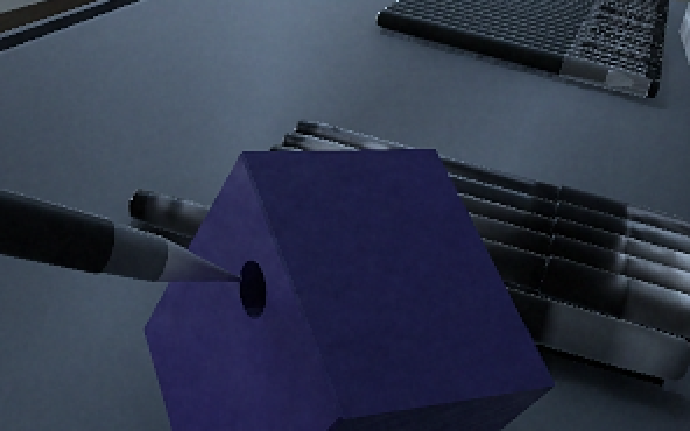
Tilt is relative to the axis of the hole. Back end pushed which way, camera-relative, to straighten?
Away from the camera.
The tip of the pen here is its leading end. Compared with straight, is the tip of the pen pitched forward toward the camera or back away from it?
The tip is pitched back away from the camera.
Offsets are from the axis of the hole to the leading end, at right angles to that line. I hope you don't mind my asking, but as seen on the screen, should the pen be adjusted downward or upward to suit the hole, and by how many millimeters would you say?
Downward, 1.6 mm
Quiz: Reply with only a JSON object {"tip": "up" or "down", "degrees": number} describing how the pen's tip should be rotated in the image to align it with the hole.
{"tip": "up", "degrees": 15}
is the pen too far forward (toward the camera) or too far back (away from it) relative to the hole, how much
too far back, 2.9 mm
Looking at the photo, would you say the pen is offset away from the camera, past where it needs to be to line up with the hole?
Yes
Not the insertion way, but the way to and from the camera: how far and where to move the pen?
2.9 mm closer to the camera
